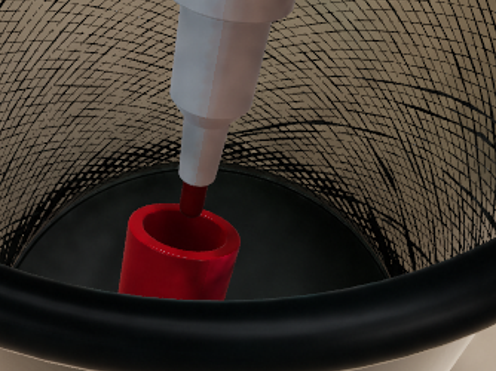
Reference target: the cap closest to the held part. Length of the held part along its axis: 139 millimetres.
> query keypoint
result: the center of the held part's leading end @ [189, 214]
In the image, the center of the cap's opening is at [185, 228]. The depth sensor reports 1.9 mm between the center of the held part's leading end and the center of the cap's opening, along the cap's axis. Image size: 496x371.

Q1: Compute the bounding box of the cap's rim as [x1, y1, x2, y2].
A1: [143, 208, 226, 250]

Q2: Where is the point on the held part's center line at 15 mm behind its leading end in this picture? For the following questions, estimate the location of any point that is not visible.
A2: [205, 129]

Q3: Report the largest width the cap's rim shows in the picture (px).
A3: 84

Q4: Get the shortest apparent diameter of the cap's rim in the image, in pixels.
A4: 38

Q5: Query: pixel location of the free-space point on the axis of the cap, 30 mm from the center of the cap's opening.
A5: [228, 29]

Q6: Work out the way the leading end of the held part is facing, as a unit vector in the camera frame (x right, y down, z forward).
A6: [-0.15, 0.80, 0.59]

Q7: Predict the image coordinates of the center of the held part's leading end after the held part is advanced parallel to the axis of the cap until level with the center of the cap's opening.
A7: [187, 226]

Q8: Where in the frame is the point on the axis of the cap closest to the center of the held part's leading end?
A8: [187, 217]

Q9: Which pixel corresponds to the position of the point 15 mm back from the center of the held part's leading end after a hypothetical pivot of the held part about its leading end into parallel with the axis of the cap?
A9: [210, 120]

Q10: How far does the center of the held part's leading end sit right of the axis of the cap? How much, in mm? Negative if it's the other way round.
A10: 0.2

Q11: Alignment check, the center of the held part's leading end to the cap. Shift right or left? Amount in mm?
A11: 0.2 mm left

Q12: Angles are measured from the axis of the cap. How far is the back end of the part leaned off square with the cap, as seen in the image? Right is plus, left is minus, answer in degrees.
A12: -2°

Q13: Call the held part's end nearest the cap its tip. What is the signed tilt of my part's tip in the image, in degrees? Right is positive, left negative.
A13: 2°

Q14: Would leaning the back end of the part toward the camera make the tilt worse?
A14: Yes

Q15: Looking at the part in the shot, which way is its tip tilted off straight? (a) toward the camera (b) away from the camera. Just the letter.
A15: b

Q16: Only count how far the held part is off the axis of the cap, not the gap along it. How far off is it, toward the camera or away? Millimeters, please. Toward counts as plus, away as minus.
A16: -1.0 mm

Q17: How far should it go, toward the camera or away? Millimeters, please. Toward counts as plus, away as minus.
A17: +1.0 mm
